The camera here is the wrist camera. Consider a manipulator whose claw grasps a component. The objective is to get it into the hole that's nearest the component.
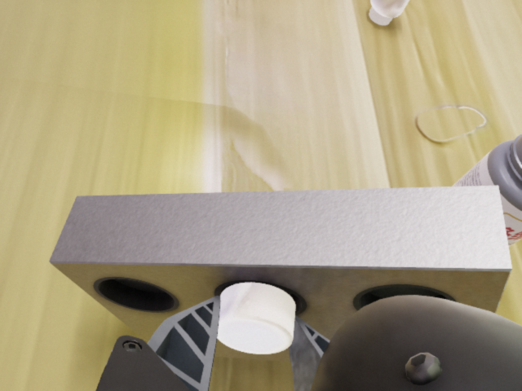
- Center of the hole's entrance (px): [260, 300]
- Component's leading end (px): [257, 301]
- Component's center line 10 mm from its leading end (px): [254, 326]
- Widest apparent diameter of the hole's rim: 83 px
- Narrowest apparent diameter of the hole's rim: 32 px
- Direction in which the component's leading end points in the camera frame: [0.12, -0.74, 0.66]
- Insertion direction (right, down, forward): [0.14, -0.82, 0.56]
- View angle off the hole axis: 68 deg
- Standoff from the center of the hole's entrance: 1.9 mm
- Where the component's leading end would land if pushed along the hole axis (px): [258, 296]

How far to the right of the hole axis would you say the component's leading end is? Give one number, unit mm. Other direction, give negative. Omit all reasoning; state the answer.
-0.7

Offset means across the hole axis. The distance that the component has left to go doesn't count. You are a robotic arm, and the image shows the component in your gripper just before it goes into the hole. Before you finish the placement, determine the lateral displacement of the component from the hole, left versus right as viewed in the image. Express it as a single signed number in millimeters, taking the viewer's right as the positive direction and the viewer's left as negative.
-0.7 mm

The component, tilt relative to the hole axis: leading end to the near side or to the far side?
Far side

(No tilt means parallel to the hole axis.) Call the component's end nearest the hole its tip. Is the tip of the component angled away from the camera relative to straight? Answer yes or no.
yes

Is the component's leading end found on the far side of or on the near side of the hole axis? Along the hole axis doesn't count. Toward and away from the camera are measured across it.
Near side
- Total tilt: 8 deg
